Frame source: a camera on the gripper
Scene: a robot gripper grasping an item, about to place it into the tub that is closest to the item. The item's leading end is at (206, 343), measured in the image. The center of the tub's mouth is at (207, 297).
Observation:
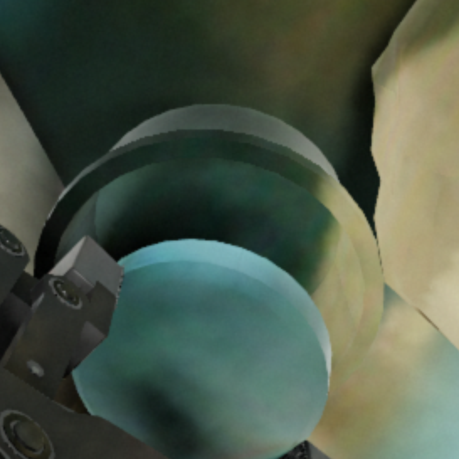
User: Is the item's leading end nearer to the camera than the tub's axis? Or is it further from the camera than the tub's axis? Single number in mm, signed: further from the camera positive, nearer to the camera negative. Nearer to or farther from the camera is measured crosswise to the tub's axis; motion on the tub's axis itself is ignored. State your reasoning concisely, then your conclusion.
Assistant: Leading end at (206, 343), tub at (207, 297)
Gap along the axis ≈ 28.5 mm
Pushed straight in, it lands at (217, 257)
Its miss has a component of 40.7 px nearer to the camera
Scale that way ≈ 4.13 px/mm
Offset = 40.7 / 4.13 = 9.9 mm
=> -9.9

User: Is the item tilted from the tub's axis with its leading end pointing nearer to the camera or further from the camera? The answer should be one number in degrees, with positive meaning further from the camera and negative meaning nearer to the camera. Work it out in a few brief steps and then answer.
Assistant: If it were straight, the item would be seen about 37° from end-on
It's seen about 37° from end-on
Its rear end leans 37 - 37 = 0°
=> 0
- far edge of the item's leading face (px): (193, 436)
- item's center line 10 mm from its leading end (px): (195, 378)
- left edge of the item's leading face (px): (87, 320)
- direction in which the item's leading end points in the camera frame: [0.16, -0.48, 0.86]
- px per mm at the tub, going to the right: 4.9
